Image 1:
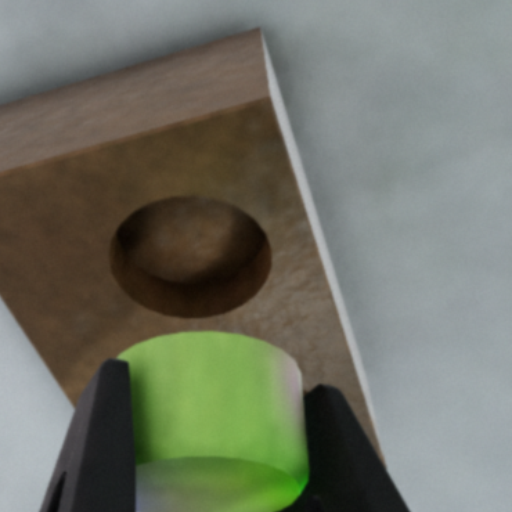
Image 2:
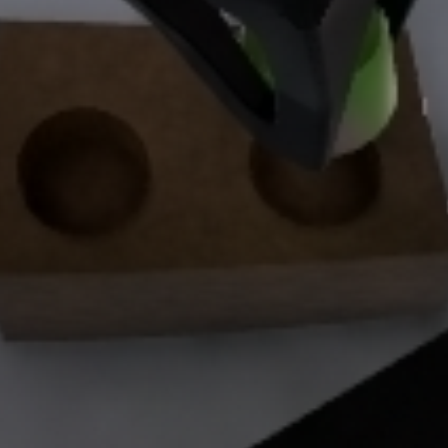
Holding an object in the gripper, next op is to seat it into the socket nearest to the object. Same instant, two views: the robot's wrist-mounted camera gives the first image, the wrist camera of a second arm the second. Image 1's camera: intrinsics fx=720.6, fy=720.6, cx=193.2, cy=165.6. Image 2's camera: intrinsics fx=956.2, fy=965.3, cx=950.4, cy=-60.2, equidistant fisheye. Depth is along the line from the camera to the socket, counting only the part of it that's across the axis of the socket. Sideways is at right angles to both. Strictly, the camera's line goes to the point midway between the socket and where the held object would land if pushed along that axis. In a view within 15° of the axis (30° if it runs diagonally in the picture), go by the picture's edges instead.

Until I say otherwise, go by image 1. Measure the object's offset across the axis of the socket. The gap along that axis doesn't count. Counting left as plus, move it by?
3 mm

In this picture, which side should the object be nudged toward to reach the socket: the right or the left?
It should be nudged toward the left.
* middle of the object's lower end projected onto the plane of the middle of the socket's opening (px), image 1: x=205, y=260

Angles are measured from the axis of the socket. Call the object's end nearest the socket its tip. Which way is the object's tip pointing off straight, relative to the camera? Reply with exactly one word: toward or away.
toward

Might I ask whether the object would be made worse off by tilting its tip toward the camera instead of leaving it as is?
Yes
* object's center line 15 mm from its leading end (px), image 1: x=204, y=478
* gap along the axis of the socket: 2.8 cm
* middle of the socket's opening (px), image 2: x=315, y=165
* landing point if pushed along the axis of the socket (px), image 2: x=313, y=175
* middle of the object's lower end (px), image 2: x=322, y=93
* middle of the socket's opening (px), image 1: x=190, y=260
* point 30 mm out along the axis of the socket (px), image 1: x=186, y=390
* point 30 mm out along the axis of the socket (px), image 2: x=326, y=76
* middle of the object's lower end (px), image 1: x=204, y=380
